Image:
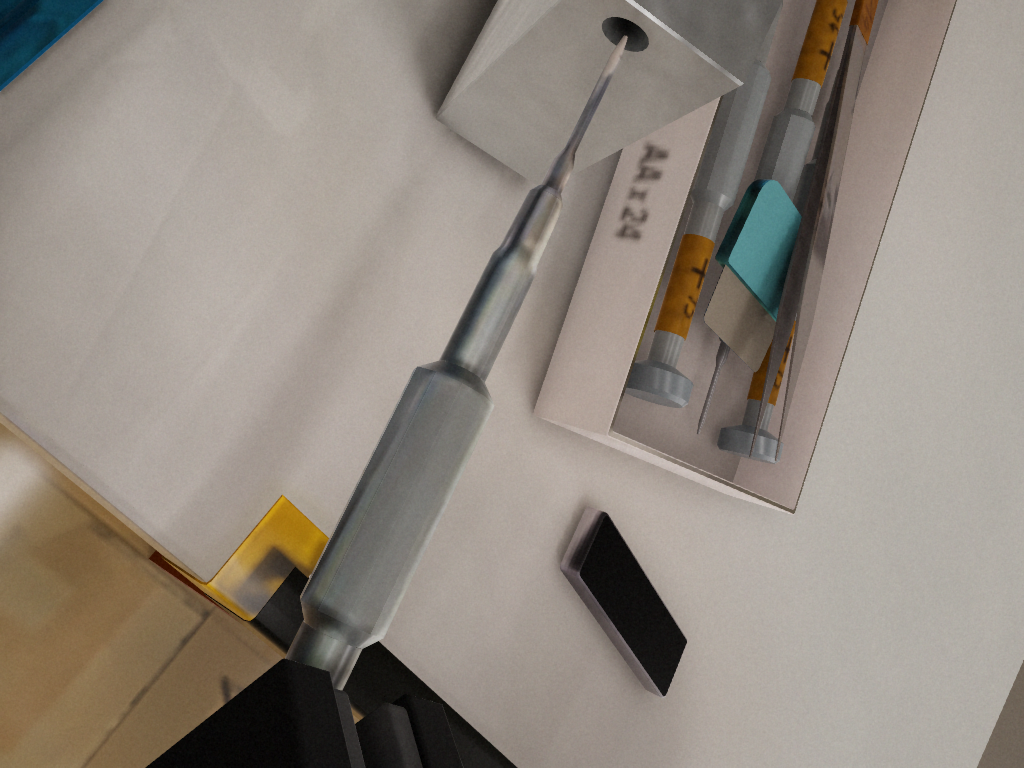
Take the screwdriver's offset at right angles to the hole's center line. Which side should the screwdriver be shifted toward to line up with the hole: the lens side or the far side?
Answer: the far side

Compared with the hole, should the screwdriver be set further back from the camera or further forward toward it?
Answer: Further back

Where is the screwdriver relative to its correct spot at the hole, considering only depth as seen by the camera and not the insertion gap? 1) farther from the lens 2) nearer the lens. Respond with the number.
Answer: 2
